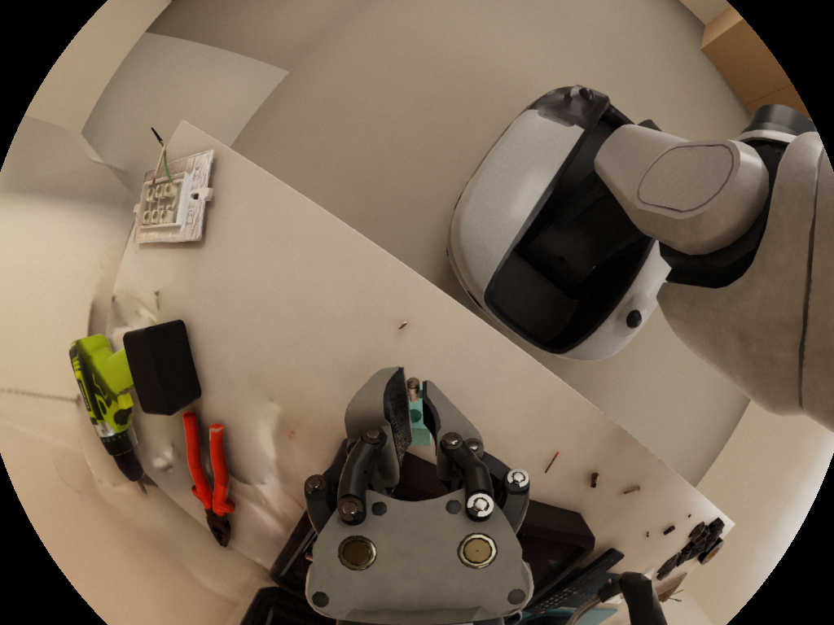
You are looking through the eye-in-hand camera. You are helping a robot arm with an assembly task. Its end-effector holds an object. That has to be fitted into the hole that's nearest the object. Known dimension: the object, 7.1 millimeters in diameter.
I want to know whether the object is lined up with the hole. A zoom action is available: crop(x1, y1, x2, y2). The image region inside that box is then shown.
crop(370, 360, 470, 460)
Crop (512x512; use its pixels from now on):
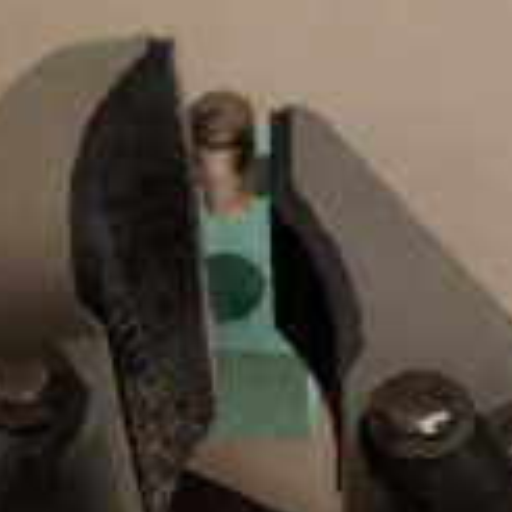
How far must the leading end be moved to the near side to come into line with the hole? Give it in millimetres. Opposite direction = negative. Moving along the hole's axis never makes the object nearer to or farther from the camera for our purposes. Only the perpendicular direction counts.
-3
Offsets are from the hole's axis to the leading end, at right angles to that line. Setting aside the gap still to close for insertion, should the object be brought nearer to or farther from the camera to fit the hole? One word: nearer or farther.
farther
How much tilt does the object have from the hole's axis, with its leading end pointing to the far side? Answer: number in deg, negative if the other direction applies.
-2
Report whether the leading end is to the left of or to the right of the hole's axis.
right
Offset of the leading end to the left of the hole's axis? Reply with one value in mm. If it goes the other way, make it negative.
-2
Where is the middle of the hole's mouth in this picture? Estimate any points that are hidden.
[222, 287]
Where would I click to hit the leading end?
[228, 203]
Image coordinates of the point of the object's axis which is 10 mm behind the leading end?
[224, 146]
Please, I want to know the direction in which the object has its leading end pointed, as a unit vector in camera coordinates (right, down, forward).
[0.05, 0.82, 0.57]
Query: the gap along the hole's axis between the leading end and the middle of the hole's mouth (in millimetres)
21 mm
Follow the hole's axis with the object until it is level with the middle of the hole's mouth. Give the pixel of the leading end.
[240, 304]
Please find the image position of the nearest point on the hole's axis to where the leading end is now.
[209, 185]
